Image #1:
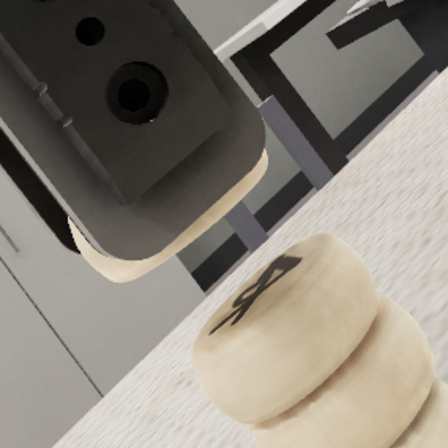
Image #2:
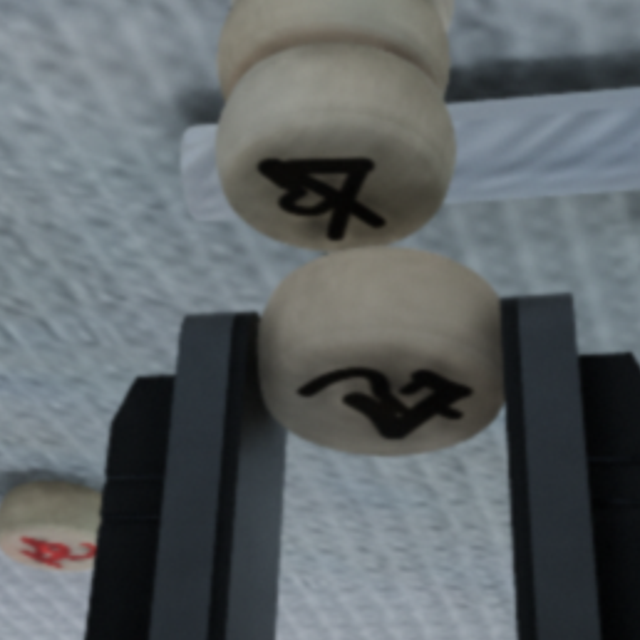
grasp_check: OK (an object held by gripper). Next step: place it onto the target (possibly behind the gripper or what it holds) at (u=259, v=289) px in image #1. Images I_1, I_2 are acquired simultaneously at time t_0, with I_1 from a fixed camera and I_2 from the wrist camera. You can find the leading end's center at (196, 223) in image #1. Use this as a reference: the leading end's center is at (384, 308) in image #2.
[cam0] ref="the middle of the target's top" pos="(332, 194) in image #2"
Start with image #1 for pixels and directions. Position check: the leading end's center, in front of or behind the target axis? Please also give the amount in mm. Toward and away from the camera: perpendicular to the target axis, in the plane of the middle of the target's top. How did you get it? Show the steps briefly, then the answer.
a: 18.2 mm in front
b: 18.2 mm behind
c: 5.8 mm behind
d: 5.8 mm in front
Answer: Image #1: leading end at (196, 223), target at (259, 289)
Image #2: leading end at (384, 308), target at (332, 194)
Let g be the gap along the axis, d the offset away from image #1's camera, and s the offset to the right in image #1
s ≈ -1.4 mm
In image #1 it looks 11.1 mm out along the axis: 0.98 g + 0.21 d = 11.1
In image #2 it looks 5.8 mm across the axis (right is positive): -1.0 d + 0.02 s = 5.8
Solving: g = 12.6 mm, d = -5.8 mm
So: d

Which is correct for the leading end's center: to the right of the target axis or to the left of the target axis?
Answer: left

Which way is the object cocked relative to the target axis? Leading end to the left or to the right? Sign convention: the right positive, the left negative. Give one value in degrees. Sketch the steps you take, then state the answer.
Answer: Leading end at (196, 223)
10 mm back along its center line: (149, 158)
If it were straight, that would be at (148, 158)
The difference has a component of 1.6 px to the right
At about 8.44 px/mm, that's 1.6 / 8.44 = 0.2 mm
Its tail end leans asin(0.2 / 10) = 1° that way, so its leading end points to the left
So: -1
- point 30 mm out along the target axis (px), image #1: (121, 104)
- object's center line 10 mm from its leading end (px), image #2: (382, 394)
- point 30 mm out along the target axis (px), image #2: (319, 454)
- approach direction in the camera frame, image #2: [0.06, -0.86, 0.51]
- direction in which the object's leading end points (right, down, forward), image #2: [0.05, -0.85, 0.53]
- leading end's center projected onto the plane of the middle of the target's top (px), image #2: (387, 206)
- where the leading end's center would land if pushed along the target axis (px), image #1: (256, 304)
